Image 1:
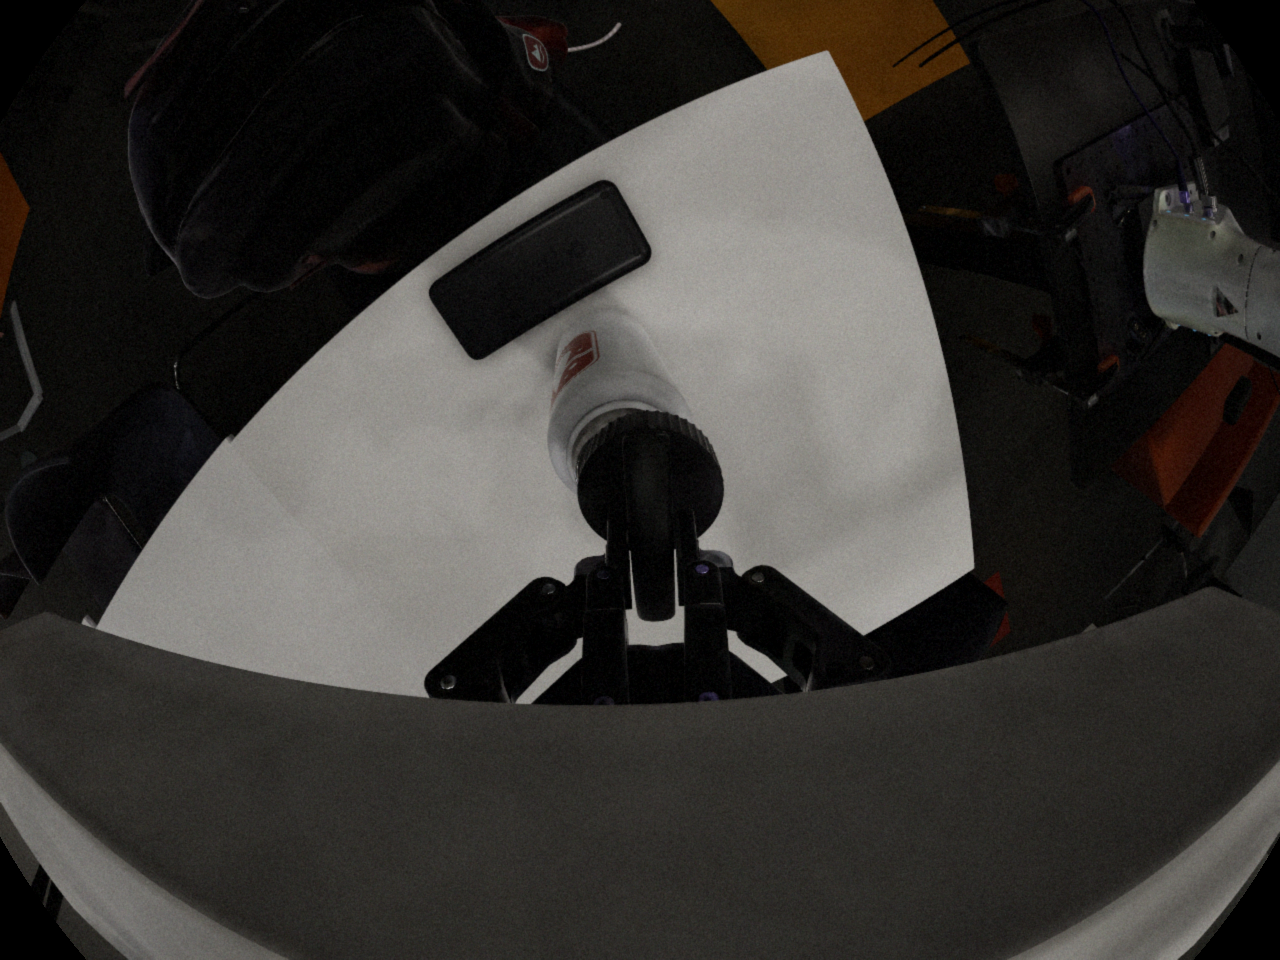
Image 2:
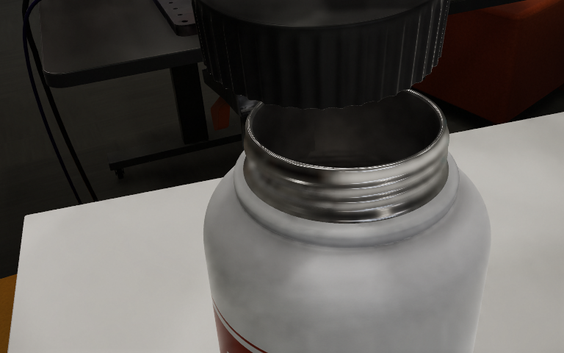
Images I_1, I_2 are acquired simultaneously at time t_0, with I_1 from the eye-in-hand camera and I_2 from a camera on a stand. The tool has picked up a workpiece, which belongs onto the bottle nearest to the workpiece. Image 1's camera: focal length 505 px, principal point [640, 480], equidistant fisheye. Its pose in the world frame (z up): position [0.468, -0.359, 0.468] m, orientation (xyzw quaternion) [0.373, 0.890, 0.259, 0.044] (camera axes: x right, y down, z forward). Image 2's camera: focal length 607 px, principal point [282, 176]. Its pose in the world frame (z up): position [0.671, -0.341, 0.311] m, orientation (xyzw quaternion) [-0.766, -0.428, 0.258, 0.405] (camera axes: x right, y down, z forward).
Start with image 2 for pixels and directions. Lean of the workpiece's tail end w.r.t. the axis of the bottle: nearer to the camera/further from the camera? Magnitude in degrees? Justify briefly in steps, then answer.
Leading end at [320, 45]
10 mm back along its center line: [319, 12]
If it were straight, that would be at [320, 10]
The difference has a component of 1.4 px nearer to the camera
At about 1.13 px/mm, that's 1.4 / 1.13 = 1.2 mm
Its tail end leans asin(1.2 / 10) = 7° that way, so its leading end points further from the camera
=> 7° nearer
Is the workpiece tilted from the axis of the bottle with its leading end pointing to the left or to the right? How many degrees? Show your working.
Leading end at [320, 45]
10 mm back along its center line: [319, 12]
If it were straight, that would be at [320, 10]
The difference has a component of 0.1 px to the left
At about 3.6 px/mm, that's 0.1 / 3.6 = 0.0 mm
Its tail end leans asin(0.0 / 10) = 0° that way
=> 0°
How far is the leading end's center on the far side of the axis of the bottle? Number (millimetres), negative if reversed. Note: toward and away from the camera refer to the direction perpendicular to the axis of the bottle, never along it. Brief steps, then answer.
Image 2: leading end at [320, 45], bottle at [344, 117]
Image 1: leading end at [650, 472], bottle at [628, 471]
Let g be the gap along the axis, d the offset away from image 2's camera, and s the offset to the right in image 2
s ≈ -6.8 mm
In image 2 it looks 20.7 mm out along the axis: 0.89 g + 0.46 d + 0.01 s = 20.7
In image 1 it looks 10.6 mm across the axis (right is positive): 1.0 d + 0.01 s = 10.6
Solving: g = 17.8 mm, d = 10.7 mm
=> 10.7
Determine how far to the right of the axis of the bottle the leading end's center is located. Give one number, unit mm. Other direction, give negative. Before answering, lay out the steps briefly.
Leading end at [320, 45], bottle at [344, 117]
Gap along the axis ≈ 17.8 mm
Pushed straight on, it lands at [321, 101]
Its miss has a component of 23.1 px to the left
Scale that way ≈ 3.39 px/mm
Offset = 23.1 / 3.39 = 6.8 mm
=> -6.8
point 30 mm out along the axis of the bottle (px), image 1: [634, 500]
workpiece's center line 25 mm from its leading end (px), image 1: [650, 499]
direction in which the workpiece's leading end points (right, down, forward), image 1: [0.00, -0.51, 0.86]
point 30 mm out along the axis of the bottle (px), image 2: [345, 14]
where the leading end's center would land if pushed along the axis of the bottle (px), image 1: [645, 456]
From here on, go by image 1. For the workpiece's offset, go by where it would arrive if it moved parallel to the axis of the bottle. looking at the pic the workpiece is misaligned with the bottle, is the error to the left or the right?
to the right
